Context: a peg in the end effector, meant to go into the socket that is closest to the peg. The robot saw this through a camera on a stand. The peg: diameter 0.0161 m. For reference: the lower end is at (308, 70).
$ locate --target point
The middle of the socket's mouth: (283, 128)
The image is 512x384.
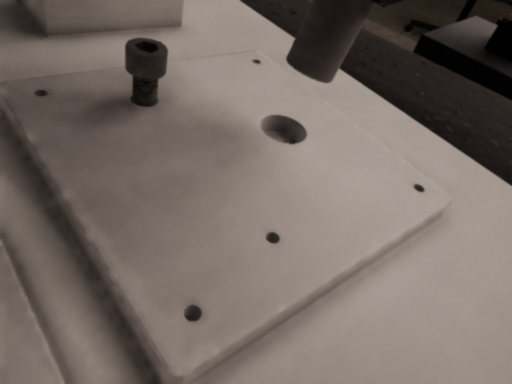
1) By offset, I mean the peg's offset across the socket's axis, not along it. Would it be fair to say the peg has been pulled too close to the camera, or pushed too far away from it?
pulled
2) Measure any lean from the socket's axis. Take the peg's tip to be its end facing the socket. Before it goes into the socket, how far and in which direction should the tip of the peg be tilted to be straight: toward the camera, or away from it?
11° away from the camera
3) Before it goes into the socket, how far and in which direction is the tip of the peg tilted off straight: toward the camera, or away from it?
11° toward the camera
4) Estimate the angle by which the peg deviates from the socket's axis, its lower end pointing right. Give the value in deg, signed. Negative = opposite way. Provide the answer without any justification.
-8
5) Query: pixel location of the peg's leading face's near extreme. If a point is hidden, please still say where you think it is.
(307, 77)
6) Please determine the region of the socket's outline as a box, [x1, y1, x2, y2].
[260, 114, 306, 143]
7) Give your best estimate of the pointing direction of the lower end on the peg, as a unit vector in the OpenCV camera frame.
[-0.40, 0.77, 0.51]
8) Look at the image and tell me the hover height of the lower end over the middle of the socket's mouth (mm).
24.5
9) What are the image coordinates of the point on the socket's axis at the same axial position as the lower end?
(304, 65)
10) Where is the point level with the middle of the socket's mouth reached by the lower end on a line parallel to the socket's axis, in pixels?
(287, 134)
